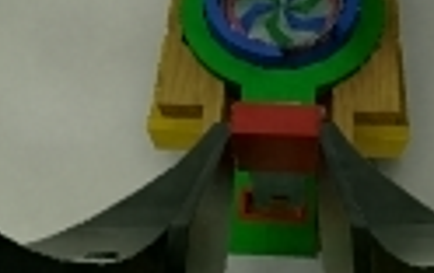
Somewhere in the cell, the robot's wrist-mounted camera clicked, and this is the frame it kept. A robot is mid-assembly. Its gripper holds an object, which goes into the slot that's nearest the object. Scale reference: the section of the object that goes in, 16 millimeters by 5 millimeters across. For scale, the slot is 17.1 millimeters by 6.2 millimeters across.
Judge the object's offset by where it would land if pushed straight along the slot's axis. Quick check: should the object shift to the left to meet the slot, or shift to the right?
It should shift to the left.

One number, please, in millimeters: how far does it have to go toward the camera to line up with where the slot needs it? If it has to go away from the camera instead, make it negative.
-2.1 mm

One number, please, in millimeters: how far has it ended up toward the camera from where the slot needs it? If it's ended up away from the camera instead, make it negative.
+2.1 mm

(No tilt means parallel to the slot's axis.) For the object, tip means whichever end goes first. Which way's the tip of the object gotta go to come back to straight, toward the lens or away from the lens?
Away
